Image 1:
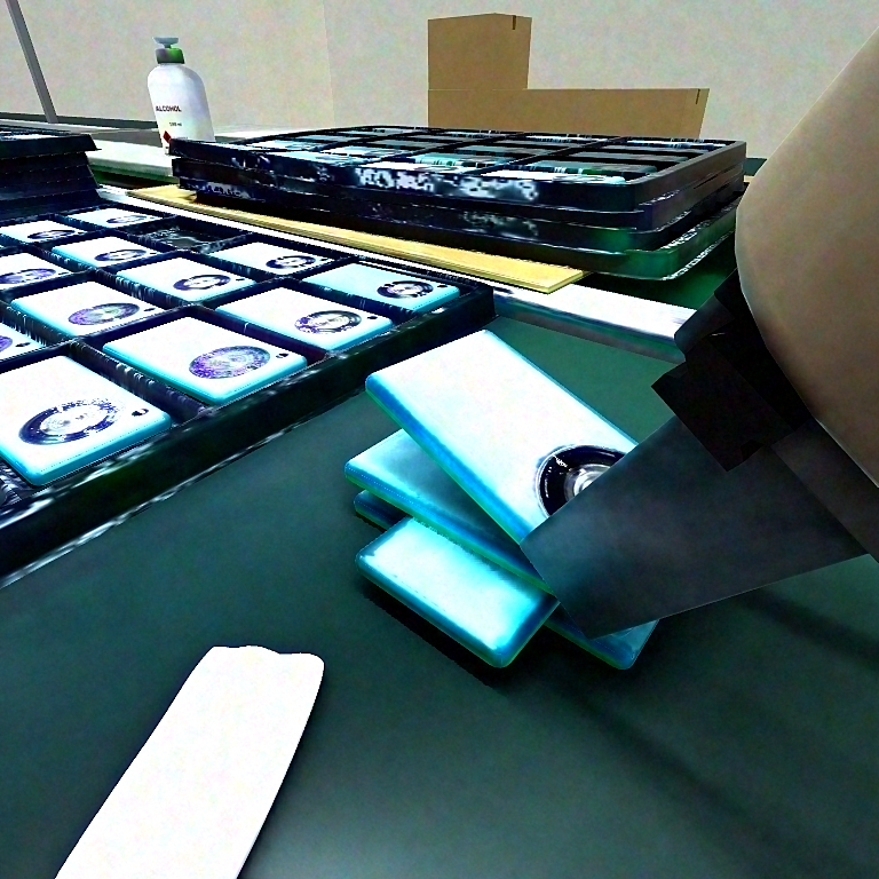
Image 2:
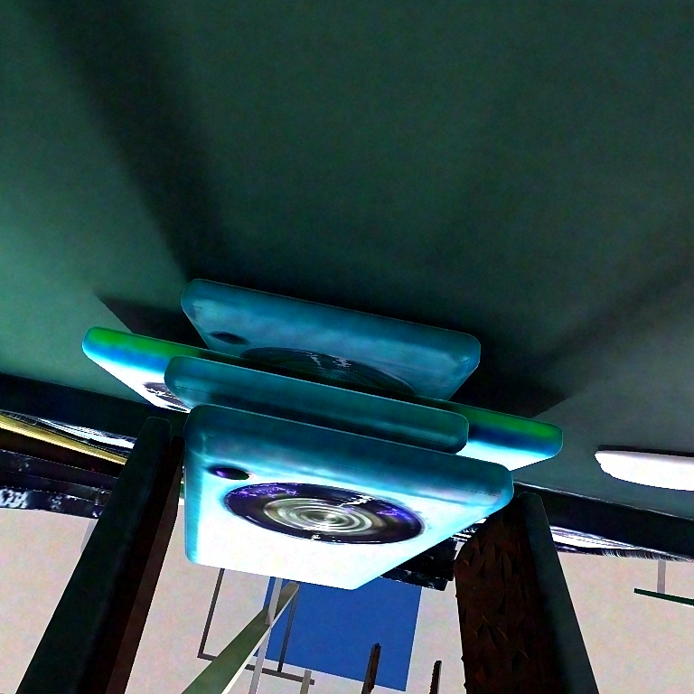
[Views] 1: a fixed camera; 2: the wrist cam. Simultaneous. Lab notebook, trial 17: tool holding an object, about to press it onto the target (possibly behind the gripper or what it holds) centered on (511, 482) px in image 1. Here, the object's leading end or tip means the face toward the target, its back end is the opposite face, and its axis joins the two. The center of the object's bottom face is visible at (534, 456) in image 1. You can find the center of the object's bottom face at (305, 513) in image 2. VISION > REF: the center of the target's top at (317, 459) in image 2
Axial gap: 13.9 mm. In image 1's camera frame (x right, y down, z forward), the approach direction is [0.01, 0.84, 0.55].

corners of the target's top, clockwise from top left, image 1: (343, 461), (441, 402), (700, 505), (628, 615)
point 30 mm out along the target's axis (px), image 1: (517, 401)
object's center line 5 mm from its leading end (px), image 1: (538, 445)
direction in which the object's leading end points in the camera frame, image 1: [-0.13, 0.69, 0.71]
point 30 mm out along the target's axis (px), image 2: (290, 581)
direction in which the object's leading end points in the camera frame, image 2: [0.12, -0.84, 0.53]
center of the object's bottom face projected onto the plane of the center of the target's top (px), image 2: (318, 456)
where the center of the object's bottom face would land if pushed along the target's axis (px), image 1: (530, 492)
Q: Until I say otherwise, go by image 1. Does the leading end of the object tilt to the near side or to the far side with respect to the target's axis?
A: far side
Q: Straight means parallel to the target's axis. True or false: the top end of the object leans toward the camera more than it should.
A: True
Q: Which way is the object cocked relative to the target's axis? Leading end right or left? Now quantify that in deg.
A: left, 9.8°
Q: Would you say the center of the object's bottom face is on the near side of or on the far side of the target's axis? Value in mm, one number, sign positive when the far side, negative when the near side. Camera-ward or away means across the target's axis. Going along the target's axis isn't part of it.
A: -4.2
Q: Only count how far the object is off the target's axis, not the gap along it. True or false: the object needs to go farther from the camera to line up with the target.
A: True
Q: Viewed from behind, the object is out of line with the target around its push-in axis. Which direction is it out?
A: Clockwise
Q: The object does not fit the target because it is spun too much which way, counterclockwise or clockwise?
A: clockwise
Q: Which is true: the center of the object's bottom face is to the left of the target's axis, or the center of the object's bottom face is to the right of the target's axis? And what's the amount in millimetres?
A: right, 6.4 mm
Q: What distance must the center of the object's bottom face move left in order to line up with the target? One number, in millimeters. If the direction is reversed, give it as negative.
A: 6.4
